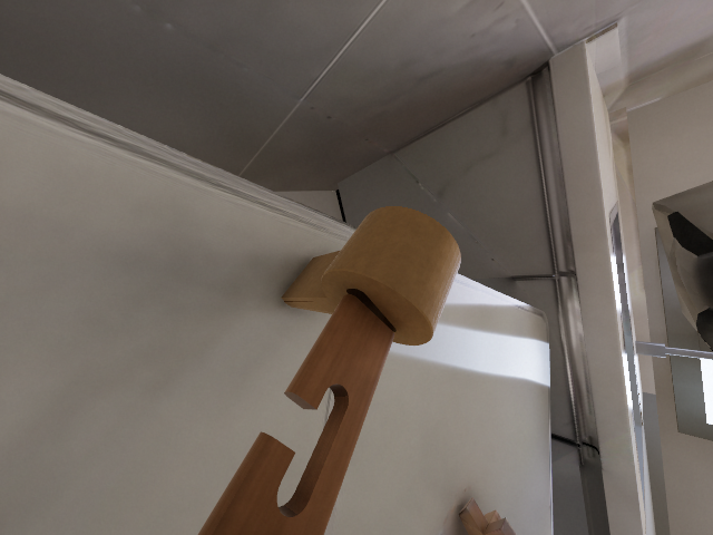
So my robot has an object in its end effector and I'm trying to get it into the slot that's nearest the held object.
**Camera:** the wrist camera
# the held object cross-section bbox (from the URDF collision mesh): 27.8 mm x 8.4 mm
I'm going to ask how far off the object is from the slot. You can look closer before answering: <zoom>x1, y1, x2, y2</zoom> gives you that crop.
<zoom>200, 195, 540, 535</zoom>
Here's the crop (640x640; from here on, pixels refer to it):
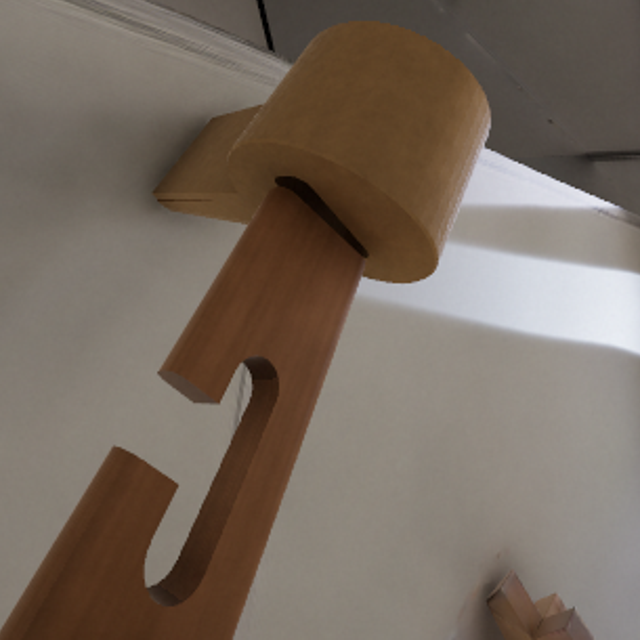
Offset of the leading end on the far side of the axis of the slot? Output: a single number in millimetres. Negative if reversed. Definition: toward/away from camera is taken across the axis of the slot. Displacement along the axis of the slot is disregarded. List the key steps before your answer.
Leading end at [316, 230], slot at [323, 219]
Gap along the axis ≈ 3.8 mm
Pushed straight in, it lands at [324, 216]
Its miss has a component of 3.0 px toward the camera
Scale that way ≈ 1.74 px/mm
Offset = 3.0 / 1.74 = 1.7 mm
Answer: -1.7
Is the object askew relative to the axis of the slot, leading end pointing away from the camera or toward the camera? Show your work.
If it were straight, the object would be seen about 69° from end-on
It's seen about 56° from end-on
Its back end leans 69 - 56 = 13° toward the camera, so its leading end points away from the camera
Answer: away
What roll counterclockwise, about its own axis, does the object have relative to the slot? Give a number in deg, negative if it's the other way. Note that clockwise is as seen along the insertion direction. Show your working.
Across its leading end, its midline runs from [272, 188] to [358, 269]
Matched to the slot, that would run from [283, 185] to [347, 271]
So it's rolled about 14° counterclockwise
Answer: 14
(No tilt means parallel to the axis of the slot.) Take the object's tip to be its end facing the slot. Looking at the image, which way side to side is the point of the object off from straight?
Left
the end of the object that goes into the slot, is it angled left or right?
left
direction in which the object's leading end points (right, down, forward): [0.39, -0.62, 0.68]
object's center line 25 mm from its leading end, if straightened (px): [257, 336]
